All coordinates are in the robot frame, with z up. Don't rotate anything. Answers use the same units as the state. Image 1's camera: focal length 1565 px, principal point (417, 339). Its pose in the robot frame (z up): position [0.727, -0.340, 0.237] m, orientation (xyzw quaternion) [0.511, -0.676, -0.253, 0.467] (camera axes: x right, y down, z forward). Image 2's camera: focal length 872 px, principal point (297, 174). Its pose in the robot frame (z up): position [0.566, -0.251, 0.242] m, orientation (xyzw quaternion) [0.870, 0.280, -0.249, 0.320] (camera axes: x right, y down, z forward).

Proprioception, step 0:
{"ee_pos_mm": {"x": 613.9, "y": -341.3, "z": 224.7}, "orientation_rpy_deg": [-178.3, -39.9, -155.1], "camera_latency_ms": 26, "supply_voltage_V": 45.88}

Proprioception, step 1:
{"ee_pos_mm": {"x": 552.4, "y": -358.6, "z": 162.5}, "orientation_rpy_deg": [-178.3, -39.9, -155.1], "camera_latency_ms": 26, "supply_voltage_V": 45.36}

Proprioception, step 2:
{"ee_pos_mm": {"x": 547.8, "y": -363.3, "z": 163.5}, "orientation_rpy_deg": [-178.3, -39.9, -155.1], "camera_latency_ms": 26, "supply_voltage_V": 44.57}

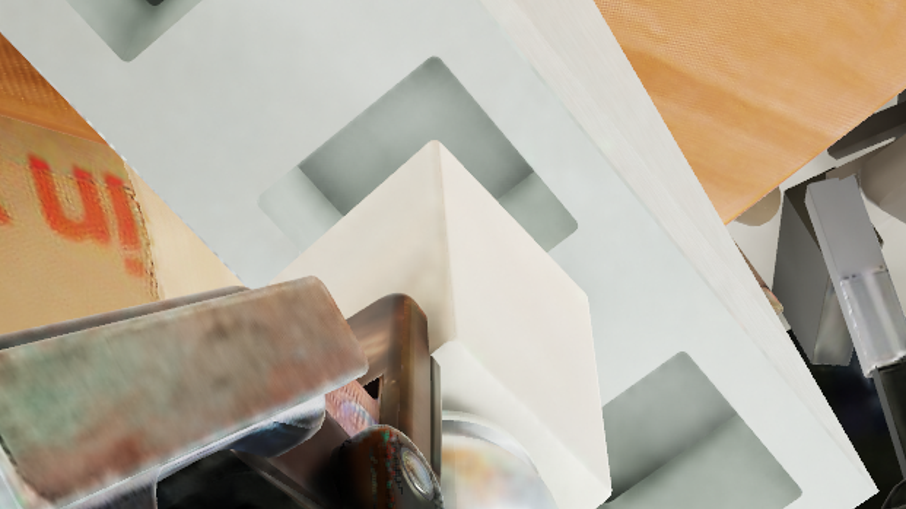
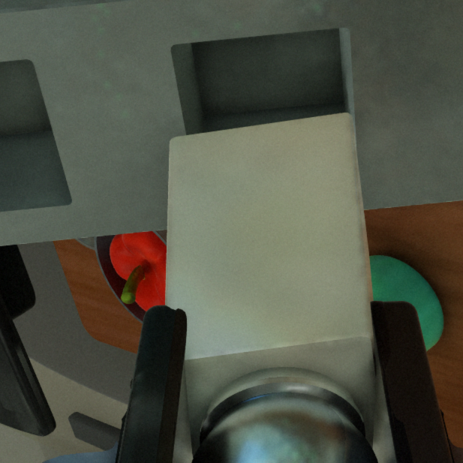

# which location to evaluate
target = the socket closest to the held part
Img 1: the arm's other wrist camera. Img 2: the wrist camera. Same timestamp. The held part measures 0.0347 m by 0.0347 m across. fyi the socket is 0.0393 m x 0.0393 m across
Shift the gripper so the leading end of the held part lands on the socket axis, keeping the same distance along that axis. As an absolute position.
{"x": 547.5, "y": -363.2, "z": 163.7}

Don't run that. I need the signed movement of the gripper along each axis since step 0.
{"x": -66.1, "y": -22.0, "z": -61.2}

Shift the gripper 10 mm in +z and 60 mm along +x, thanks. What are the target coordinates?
{"x": 607.8, "y": -363.3, "z": 173.5}
